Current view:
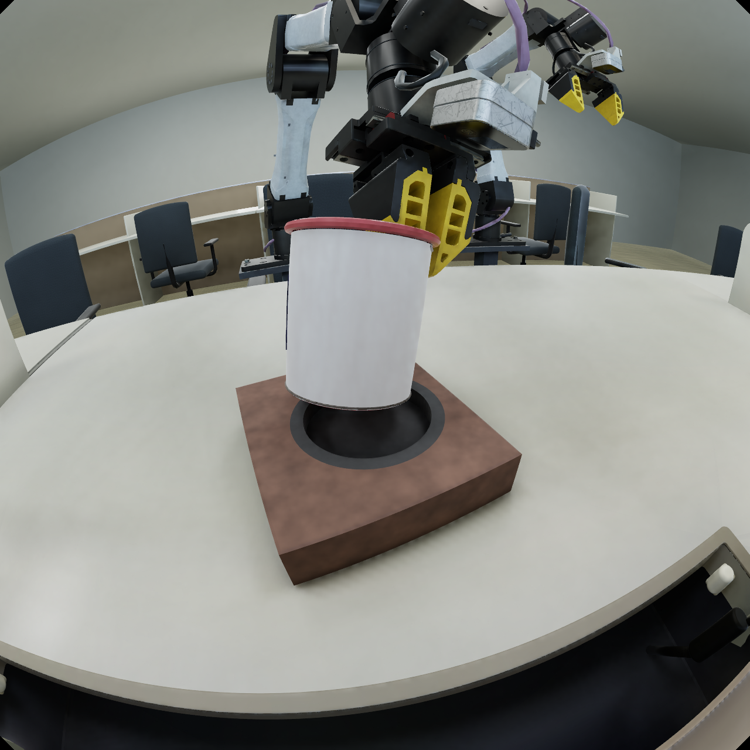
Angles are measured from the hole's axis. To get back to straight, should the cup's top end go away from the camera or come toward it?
Toward

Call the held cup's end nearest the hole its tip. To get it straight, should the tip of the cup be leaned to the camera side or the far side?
Lean it 14.9° to the far side.

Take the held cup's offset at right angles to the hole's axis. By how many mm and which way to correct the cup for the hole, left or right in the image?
10.6 mm right

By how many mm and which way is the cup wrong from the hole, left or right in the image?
10.6 mm left

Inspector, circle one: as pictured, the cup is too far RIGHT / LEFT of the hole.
Left

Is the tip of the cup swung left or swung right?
It's swung left.

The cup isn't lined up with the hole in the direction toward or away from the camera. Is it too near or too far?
Too far
